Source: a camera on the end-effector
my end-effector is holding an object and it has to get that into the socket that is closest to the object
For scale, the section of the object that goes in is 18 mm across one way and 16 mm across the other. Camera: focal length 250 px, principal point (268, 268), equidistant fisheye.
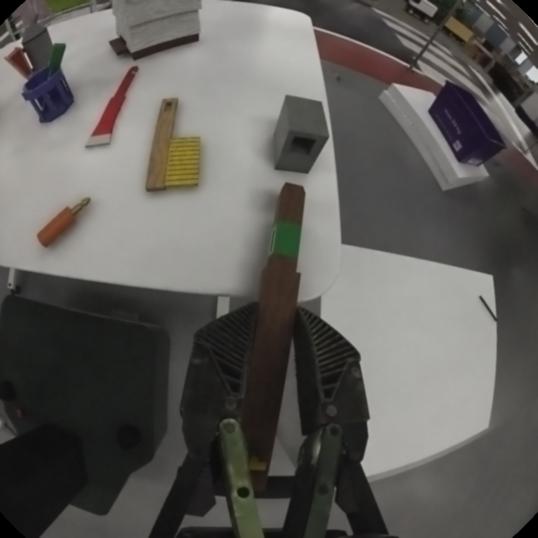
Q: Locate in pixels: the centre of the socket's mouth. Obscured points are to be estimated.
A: (301, 146)
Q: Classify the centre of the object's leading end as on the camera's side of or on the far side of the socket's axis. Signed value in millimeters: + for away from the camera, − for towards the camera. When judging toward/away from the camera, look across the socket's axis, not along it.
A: 6.0
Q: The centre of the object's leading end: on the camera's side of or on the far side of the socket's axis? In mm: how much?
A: far side, 6.0 mm
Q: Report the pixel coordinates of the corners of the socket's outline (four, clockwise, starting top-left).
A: (294, 136), (316, 139), (308, 155), (288, 152)
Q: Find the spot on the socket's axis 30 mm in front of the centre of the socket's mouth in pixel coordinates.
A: (305, 178)
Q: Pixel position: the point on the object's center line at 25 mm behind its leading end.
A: (287, 220)
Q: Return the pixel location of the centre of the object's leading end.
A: (291, 188)
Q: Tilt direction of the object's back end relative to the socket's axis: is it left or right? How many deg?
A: left, 9 degrees
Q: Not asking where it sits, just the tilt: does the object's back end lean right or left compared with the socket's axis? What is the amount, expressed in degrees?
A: left, 9 degrees
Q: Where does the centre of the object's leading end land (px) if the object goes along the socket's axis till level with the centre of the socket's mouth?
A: (289, 151)
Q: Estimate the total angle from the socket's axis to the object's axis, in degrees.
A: 10 degrees
